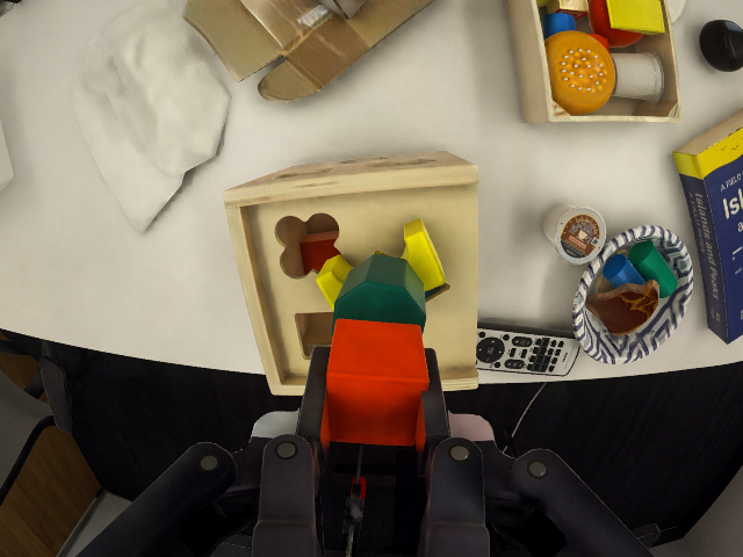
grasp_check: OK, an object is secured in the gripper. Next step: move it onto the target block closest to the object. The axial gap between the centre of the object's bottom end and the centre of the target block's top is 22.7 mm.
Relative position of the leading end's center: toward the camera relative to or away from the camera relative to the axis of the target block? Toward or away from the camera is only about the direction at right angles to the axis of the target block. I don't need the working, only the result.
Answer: toward
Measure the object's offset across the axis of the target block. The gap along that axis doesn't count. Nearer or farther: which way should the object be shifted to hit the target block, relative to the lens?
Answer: Farther
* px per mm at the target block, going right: 2.4
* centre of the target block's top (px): (377, 327)
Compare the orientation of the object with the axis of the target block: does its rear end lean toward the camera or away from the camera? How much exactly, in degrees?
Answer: away, 4.3°
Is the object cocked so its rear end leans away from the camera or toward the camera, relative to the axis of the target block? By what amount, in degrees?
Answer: away, 4.3°
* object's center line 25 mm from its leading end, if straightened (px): (368, 400)
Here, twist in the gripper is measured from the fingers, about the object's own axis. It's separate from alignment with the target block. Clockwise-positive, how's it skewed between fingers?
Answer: +3.8°
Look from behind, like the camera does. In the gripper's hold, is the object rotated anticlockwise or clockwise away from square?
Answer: It's rotated clockwise by 3.8 degrees.
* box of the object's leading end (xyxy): [333, 317, 420, 388]
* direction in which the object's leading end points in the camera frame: [0.02, -0.45, 0.89]
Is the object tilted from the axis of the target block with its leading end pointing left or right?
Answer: left
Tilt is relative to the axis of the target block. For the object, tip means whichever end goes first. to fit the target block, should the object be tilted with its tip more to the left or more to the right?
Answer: right
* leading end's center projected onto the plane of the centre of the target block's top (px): (378, 325)
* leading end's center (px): (374, 355)
